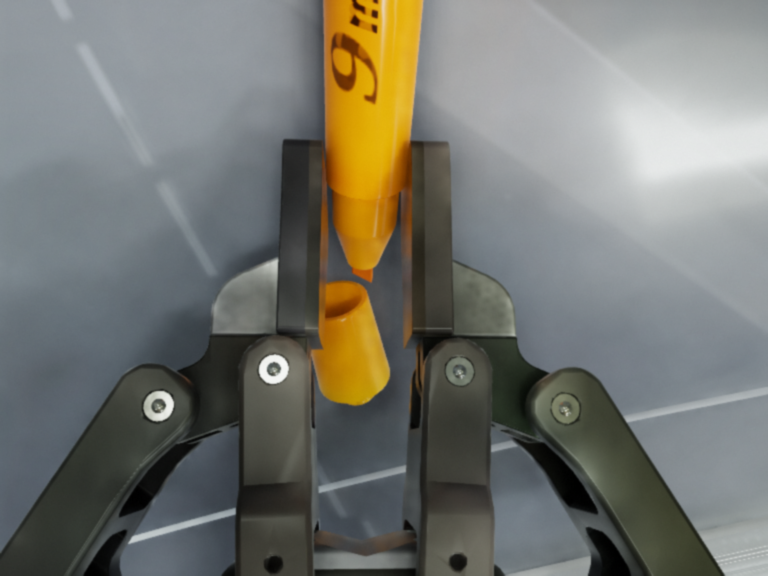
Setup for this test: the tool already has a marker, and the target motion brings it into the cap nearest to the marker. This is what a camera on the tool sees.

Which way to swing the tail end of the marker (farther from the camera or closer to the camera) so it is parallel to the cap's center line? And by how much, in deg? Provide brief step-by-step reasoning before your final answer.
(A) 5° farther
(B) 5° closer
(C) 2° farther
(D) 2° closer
If it were straight, the marker would be seen about 57° from end-on
It's seen about 52° from end-on
Its tail end leans 57 - 52 = 5° closer to the camera, so its leading end points farther from the camera
Final answer: A

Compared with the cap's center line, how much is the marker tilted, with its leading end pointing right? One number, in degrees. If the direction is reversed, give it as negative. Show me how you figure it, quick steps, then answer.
Leading end at (364, 279)
50 mm back along its center line: (373, 66)
If it were straight, that would be at (314, 64)
The difference has a component of 55.5 px right
At about 5.3 px/mm, that's 55.5 / 5.3 = 10.5 mm
Its tail end leans asin(10.5 / 50) = 12° that way, so its leading end points left
Final answer: -12

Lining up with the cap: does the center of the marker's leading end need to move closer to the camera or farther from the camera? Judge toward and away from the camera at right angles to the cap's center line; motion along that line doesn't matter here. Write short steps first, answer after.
Leading end at (364, 279), cap at (333, 299)
Gap along the axis ≈ 2.4 mm
Pushed straight in, it lands at (366, 287)
Its miss has a component of 3.9 px farther from the camera
Scale that way ≈ 2.38 px/mm
Offset = 3.9 / 2.38 = 1.6 mm
Final answer: Closer

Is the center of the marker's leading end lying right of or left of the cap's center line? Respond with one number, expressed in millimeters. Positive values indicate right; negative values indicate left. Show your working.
Leading end at (364, 279), cap at (333, 299)
Gap along the axis ≈ 2.4 mm
Pushed straight in, it lands at (366, 287)
Its miss has a component of 35.1 px right
Scale that way ≈ 4.29 px/mm
Offset = 35.1 / 4.29 = 8.2 mm
Final answer: 8.2

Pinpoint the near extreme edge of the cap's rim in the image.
(337, 316)

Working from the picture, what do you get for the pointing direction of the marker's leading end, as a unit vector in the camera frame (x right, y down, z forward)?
[-0.05, 0.78, 0.62]
